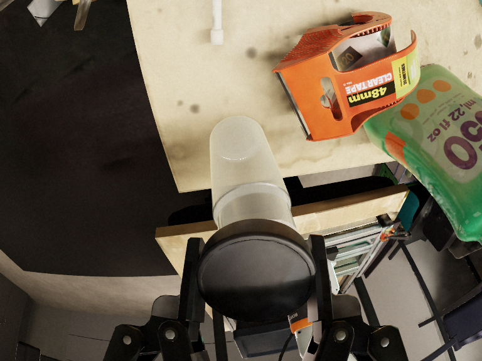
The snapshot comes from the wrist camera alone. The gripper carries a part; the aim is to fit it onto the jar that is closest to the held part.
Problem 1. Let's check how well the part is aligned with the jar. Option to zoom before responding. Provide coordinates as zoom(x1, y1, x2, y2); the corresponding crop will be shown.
zoom(150, 150, 340, 340)
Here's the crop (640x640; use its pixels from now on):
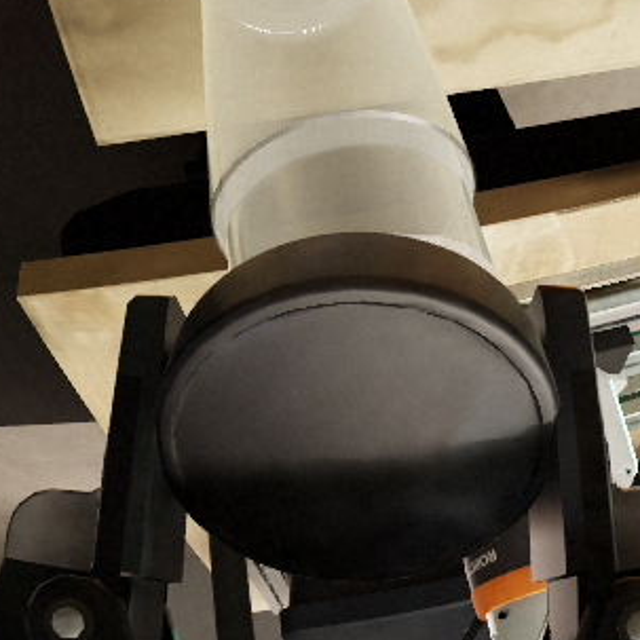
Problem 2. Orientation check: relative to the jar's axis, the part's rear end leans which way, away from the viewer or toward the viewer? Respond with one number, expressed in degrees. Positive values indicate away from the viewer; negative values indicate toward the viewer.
-27
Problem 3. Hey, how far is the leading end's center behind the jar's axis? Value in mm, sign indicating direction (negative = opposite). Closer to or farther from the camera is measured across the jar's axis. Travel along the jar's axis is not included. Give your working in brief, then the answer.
Leading end at (357, 399), jar at (368, 317)
Gap along the axis ≈ 16.1 mm
Pushed straight on, it lands at (339, 302)
Its miss has a component of 20.6 px toward the viewer
Scale that way ≈ 3.53 px/mm
Offset = 20.6 / 3.53 = 5.8 mm
Final answer: -5.8
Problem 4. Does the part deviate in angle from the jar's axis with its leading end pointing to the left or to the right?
Right
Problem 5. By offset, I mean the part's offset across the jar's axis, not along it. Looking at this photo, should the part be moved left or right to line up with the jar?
It should be moved right.
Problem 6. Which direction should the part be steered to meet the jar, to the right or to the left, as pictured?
It should be steered to the right.
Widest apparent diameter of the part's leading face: 376 px
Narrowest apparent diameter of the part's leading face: 294 px
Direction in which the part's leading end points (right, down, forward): [0.06, -0.27, 0.96]
